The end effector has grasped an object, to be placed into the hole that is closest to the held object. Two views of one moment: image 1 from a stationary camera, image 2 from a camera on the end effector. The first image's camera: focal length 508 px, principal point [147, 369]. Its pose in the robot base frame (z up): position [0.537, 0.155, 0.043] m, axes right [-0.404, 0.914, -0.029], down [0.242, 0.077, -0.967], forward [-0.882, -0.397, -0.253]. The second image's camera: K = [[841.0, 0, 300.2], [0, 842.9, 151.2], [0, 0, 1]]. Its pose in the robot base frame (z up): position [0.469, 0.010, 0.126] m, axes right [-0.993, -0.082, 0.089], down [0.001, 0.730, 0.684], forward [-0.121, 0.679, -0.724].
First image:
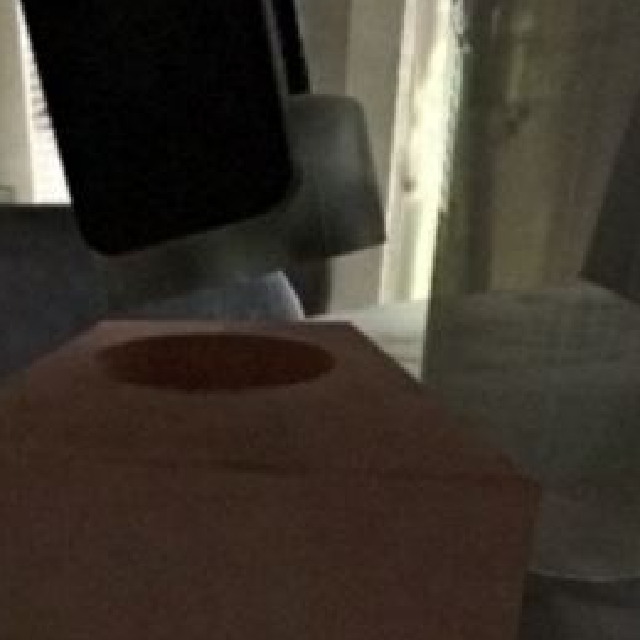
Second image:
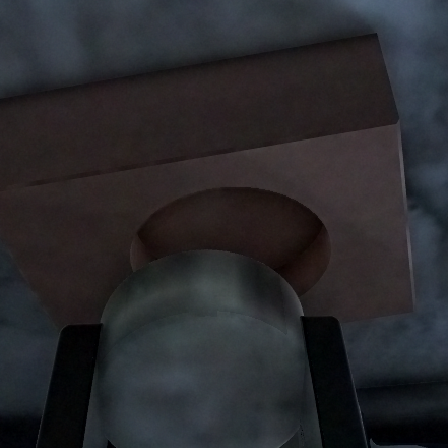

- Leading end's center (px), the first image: [240, 278]
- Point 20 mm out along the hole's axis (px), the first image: [209, 222]
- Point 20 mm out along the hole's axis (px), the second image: [235, 348]
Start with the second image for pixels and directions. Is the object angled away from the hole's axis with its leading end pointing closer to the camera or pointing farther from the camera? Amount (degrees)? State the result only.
Farther, 14°
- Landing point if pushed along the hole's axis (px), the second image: [203, 278]
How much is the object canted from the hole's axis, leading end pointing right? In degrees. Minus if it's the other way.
-1
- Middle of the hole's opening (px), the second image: [231, 257]
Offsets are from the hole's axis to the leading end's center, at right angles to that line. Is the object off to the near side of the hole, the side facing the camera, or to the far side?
far
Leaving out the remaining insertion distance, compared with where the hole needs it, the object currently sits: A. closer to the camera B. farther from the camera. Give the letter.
B
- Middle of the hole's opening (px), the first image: [209, 355]
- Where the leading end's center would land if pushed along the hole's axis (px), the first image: [239, 366]
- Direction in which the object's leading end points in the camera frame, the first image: [0.24, 0.96, 0.14]
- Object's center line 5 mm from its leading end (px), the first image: [232, 242]
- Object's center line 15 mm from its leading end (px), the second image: [204, 393]
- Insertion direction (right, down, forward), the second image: [-0.09, -0.68, 0.72]
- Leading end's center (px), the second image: [203, 332]
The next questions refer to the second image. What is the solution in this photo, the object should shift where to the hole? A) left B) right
B
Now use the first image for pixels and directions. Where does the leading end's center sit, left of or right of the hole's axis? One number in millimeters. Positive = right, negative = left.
4
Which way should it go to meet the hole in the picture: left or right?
Left
